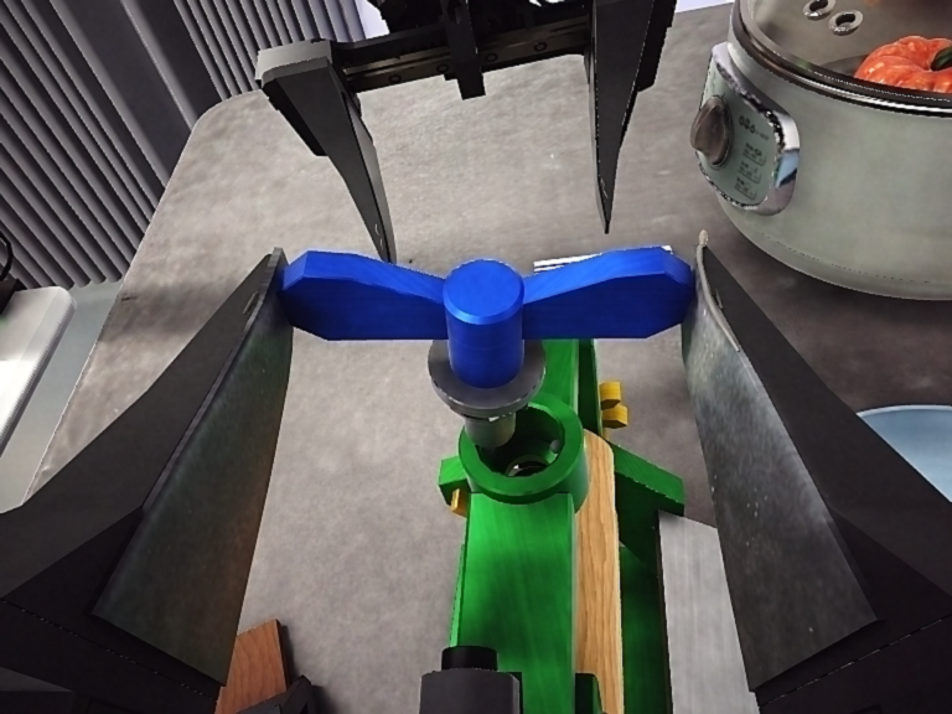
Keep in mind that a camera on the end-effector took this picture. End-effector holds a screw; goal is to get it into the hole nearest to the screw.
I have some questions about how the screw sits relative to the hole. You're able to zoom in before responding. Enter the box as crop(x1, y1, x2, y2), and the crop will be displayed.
crop(390, 290, 610, 510)
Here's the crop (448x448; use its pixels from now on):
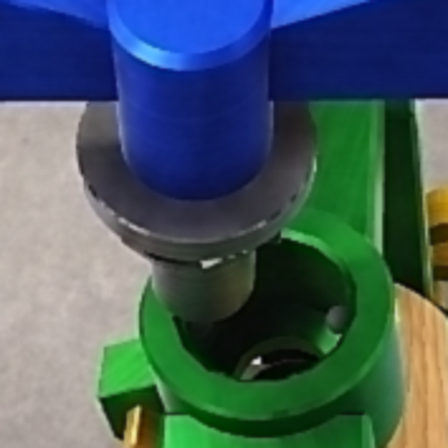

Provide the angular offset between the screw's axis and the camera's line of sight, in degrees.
28

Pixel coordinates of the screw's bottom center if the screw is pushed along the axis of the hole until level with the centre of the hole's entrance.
[204, 288]

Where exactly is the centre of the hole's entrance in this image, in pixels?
[263, 302]

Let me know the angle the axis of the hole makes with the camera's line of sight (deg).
35

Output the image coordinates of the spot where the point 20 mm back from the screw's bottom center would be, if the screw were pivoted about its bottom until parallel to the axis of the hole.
[172, 174]

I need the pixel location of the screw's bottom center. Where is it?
[203, 282]

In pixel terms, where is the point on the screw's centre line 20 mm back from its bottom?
[198, 192]

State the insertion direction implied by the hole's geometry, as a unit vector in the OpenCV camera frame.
[0.18, 0.65, 0.74]

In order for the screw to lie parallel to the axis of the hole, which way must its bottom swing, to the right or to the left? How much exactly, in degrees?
7° right

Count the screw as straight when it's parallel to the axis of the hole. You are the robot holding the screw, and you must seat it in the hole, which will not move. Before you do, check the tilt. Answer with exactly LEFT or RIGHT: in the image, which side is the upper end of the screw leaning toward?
RIGHT

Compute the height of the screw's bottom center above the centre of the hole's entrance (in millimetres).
1.3

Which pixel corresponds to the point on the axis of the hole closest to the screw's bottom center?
[262, 296]

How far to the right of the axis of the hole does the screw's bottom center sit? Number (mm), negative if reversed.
-6.3

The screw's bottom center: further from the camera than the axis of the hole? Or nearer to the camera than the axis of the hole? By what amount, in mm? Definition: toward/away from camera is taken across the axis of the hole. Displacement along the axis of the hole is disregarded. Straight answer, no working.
4.0 mm further

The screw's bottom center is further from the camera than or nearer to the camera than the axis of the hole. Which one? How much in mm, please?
4.0 mm further

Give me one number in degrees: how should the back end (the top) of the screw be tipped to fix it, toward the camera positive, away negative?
-9°

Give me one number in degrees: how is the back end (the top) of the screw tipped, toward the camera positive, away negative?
+9°

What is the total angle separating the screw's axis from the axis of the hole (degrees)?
11
